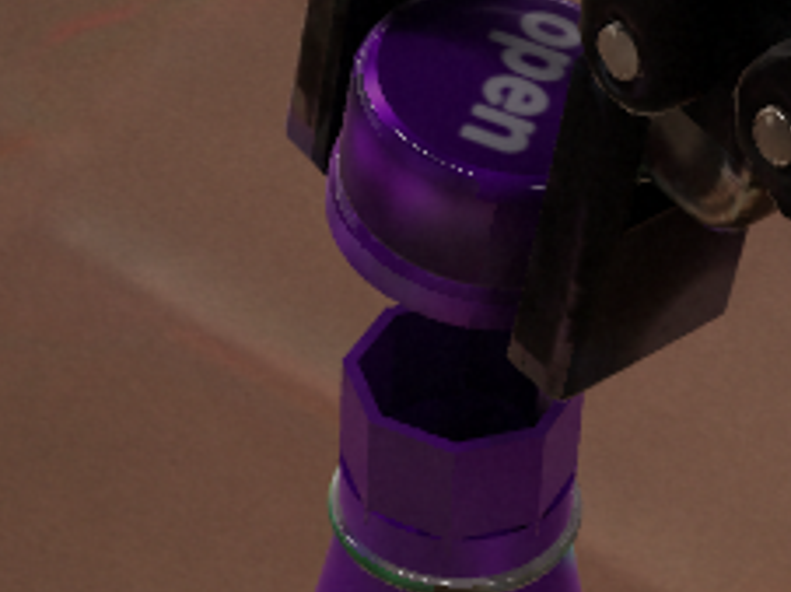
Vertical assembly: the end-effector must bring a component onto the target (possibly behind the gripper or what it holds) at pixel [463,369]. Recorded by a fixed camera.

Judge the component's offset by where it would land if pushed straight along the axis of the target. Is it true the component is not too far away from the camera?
Yes

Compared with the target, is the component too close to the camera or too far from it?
Too close

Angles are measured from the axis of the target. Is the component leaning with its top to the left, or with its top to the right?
Top to the right

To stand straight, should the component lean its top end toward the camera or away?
away

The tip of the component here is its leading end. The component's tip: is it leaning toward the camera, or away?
away

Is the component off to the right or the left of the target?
It's off to the right.
